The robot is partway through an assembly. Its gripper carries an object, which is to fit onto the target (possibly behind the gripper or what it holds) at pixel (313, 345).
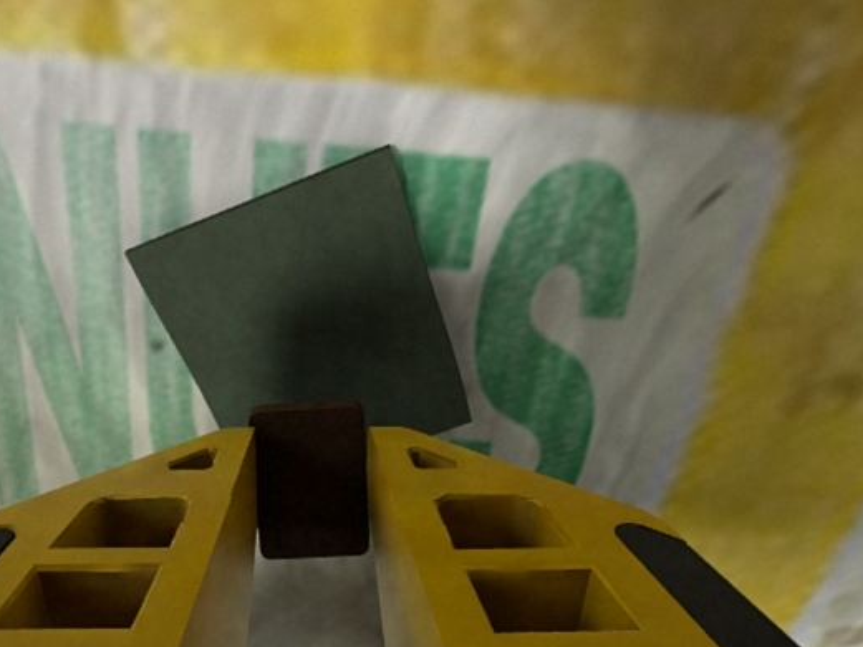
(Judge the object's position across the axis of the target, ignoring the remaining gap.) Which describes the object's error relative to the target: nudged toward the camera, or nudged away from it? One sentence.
It's nudged away from the camera.
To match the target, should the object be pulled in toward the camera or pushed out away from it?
Pulled in
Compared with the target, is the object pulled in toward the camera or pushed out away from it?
Pushed out
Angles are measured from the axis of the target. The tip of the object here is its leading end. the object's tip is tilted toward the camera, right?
no
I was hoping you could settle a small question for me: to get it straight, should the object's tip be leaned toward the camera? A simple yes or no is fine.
Yes
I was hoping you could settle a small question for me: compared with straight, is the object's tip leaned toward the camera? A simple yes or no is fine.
No
